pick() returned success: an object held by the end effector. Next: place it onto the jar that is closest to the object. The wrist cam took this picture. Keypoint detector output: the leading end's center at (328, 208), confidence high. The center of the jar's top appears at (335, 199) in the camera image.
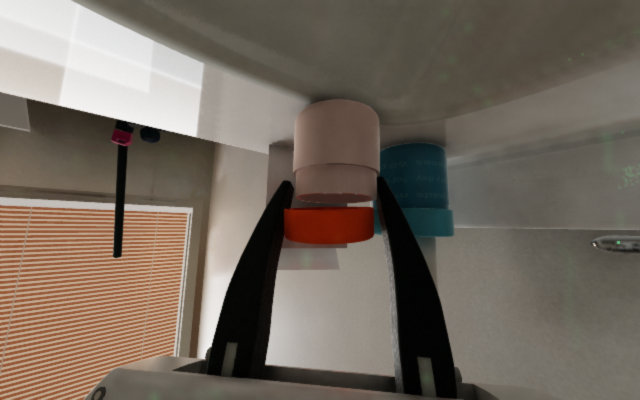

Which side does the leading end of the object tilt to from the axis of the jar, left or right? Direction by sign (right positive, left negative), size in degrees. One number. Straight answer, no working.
-2
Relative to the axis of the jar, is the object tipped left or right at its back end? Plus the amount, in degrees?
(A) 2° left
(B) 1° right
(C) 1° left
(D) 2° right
D
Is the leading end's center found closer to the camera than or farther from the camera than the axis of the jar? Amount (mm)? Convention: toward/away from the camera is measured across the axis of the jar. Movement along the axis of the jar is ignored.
Can't tell exactly from this view: somewhere between 7 mm closer and 14 mm farther. A closer look or another angle would help.
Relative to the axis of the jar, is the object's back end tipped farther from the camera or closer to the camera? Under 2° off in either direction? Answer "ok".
farther
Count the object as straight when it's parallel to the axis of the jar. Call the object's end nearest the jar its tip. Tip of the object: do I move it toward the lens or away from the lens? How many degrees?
Away from the lens, 7°
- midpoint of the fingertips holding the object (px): (328, 189)
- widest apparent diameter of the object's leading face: 90 px
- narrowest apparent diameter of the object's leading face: 3 px
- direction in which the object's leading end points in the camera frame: [-0.02, -1.00, 0.00]
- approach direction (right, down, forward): [0.02, -0.99, 0.12]
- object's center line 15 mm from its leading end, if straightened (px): (328, 232)
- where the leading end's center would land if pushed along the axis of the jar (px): (328, 198)
